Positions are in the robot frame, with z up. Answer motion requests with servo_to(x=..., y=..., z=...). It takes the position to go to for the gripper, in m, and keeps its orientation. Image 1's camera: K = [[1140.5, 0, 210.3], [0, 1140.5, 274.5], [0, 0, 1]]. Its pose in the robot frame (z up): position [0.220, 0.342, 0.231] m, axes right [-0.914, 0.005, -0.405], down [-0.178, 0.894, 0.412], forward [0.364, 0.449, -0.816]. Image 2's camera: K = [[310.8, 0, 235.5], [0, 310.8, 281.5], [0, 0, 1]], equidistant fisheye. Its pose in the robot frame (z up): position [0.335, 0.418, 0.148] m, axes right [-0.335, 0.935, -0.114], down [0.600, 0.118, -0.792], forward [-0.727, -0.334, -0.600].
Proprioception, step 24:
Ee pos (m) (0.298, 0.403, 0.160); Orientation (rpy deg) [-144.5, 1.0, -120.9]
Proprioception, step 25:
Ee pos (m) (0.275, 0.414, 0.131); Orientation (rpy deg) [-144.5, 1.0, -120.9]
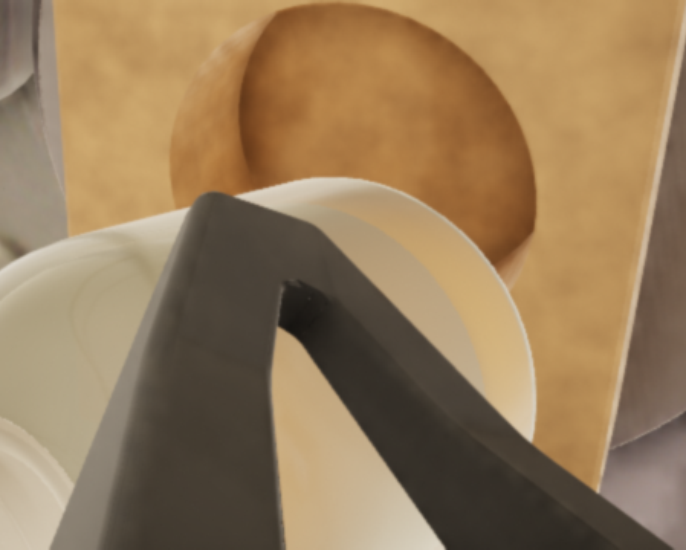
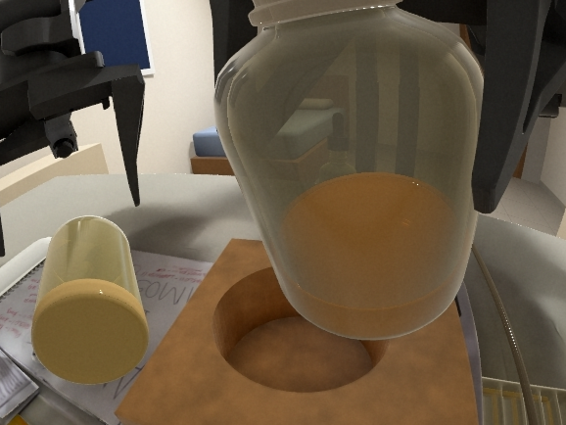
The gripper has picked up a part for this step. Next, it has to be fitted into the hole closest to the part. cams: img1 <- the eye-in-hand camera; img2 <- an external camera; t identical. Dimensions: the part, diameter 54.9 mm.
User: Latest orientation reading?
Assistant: [-144.5, 1.0, -120.9]

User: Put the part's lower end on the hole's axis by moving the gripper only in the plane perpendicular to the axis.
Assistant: servo_to(x=0.284, y=0.395, z=0.131)

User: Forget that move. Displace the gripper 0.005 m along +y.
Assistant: servo_to(x=0.275, y=0.419, z=0.131)
